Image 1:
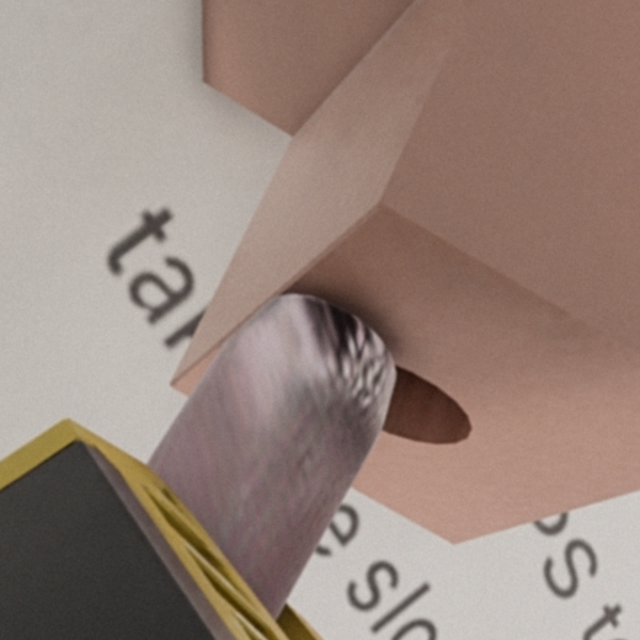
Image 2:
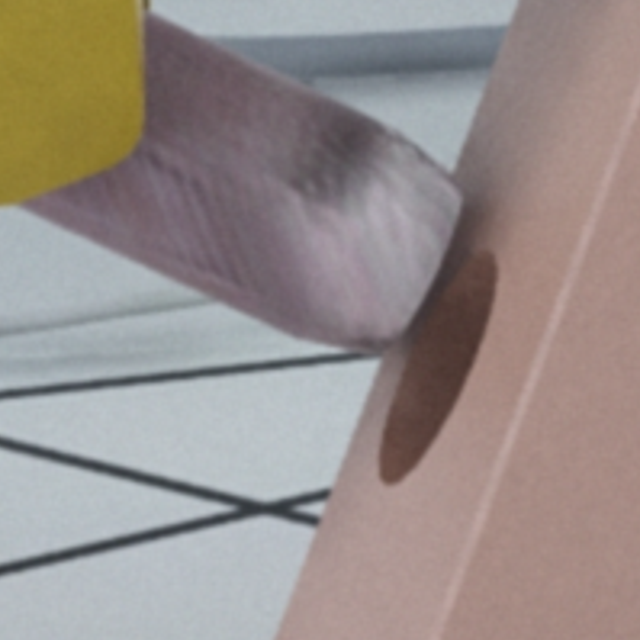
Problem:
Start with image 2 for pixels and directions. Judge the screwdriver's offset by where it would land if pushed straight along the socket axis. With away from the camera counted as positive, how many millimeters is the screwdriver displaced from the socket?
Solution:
13 mm

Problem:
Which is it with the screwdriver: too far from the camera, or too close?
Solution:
Too far from the camera, 13 mm.

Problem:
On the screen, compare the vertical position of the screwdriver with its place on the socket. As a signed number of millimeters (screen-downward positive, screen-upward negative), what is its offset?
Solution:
-7 mm

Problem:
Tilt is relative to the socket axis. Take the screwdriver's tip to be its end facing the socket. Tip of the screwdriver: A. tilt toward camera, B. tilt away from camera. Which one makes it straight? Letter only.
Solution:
B

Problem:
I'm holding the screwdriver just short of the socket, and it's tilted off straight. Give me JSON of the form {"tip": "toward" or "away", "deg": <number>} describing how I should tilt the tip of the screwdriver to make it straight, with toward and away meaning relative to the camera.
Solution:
{"tip": "away", "deg": 7}
